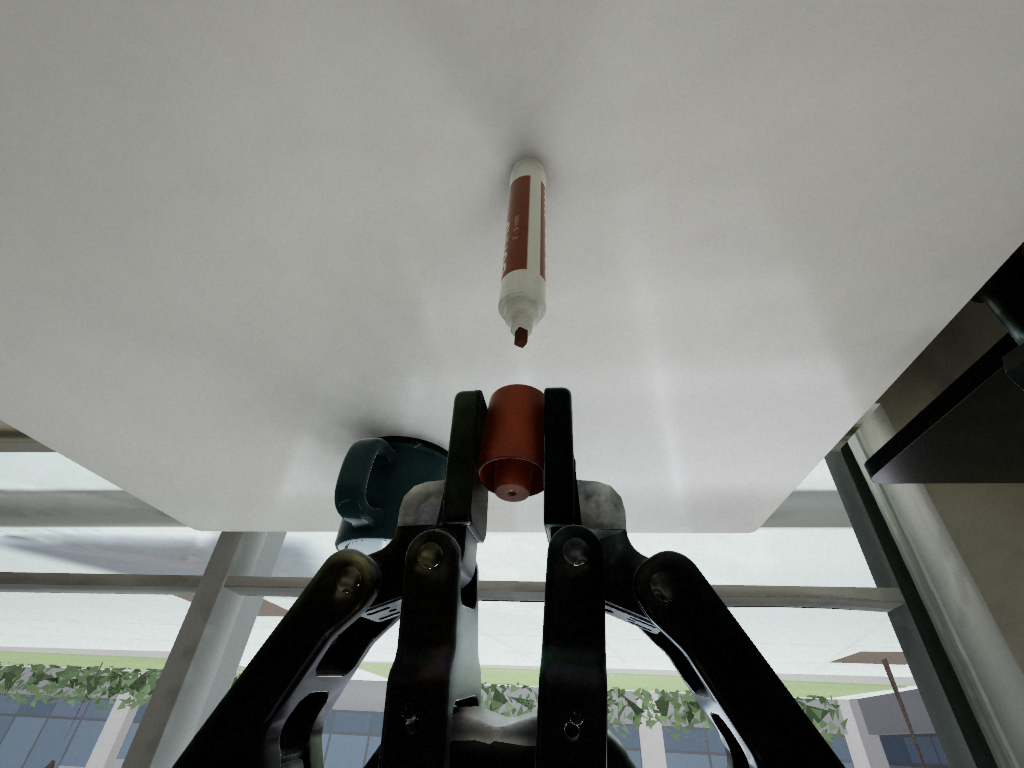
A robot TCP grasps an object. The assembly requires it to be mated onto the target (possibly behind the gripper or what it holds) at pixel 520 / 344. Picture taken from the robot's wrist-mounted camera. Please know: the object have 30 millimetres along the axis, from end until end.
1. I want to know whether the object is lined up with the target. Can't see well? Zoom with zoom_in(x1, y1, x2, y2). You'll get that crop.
zoom_in(450, 280, 680, 510)
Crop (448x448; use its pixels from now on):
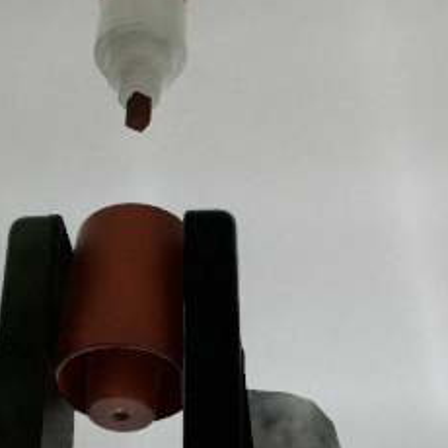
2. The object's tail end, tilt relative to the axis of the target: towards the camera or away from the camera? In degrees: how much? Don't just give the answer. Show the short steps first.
Leading end at (135, 242)
30 mm back along its center line: (120, 413)
If it were straight, that would be at (127, 427)
The difference has a component of 11.4 px towards the camera
At about 3.16 px/mm, that's 11.4 / 3.16 = 3.6 mm
Its tail end leans asin(3.6 / 30) = 7° that way, so its leading end points away from the camera
Answer: 7° towards
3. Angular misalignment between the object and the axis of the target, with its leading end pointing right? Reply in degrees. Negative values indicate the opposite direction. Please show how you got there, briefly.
Leading end at (135, 242)
30 mm back along its center line: (120, 413)
If it were straight, that would be at (127, 427)
The difference has a component of 7.9 px left
At about 7.58 px/mm, that's 7.9 / 7.58 = 1.0 mm
Its tail end leans asin(1.0 / 30) = 2° that way, so its leading end points right
Answer: 2
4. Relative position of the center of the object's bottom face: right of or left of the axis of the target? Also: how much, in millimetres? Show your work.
Leading end at (135, 242), target at (137, 124)
Gap along the axis ≈ 29.1 mm
Pushed straight on, it lands at (141, 104)
Its miss has a component of 2.5 px right
Scale that way ≈ 5.71 px/mm
Offset = 2.5 / 5.71 = 0.4 mm
Answer: 0.4 mm right
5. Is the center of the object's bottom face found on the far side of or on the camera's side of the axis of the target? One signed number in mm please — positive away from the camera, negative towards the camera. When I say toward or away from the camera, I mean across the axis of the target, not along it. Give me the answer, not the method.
-5.3
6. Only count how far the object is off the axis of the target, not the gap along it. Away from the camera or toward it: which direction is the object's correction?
Away from the camera.
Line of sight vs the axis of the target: 48°
